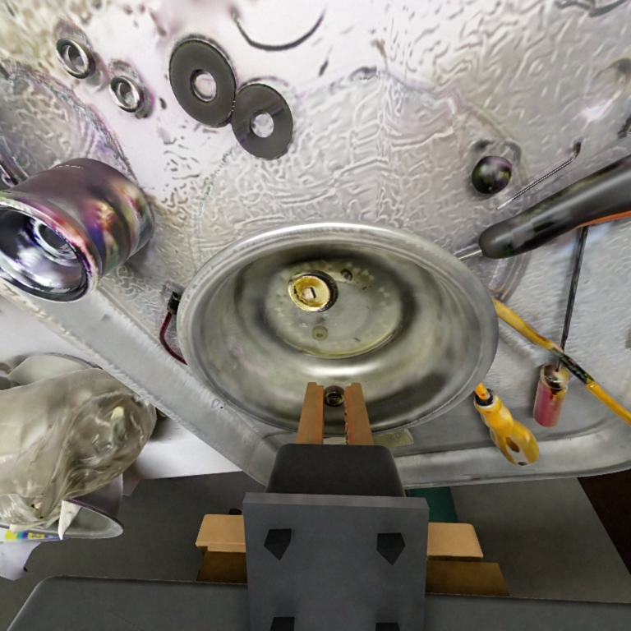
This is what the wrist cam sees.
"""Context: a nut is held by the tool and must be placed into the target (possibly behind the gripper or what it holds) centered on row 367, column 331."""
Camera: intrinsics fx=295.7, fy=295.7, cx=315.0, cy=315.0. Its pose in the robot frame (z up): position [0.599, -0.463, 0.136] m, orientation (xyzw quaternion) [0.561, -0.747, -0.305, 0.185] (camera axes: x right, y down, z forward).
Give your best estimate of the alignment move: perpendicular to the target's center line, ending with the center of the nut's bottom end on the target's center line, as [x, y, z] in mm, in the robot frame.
[7.0, -0.5, 0.0]
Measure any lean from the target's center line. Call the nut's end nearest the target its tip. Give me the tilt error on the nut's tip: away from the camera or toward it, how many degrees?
Away from the camera, 8°
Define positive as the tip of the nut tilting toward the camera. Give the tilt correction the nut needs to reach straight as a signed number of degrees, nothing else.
8
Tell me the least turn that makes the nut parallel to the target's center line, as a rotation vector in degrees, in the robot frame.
[-3, -7, 0]
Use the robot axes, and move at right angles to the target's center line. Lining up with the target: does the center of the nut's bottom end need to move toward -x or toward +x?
+x
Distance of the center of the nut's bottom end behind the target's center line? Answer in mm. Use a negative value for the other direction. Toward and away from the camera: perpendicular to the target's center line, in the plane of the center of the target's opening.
7
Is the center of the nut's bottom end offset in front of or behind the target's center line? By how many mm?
behind, 7 mm
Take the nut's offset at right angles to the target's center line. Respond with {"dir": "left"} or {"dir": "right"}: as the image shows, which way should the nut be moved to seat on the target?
{"dir": "left"}
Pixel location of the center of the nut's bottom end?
[334, 392]
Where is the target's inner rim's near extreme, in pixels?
[334, 238]
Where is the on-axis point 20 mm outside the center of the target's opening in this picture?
[330, 405]
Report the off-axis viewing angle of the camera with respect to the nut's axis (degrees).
49 deg
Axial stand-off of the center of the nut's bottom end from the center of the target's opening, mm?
9 mm
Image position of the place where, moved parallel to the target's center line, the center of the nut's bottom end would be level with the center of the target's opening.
[334, 376]
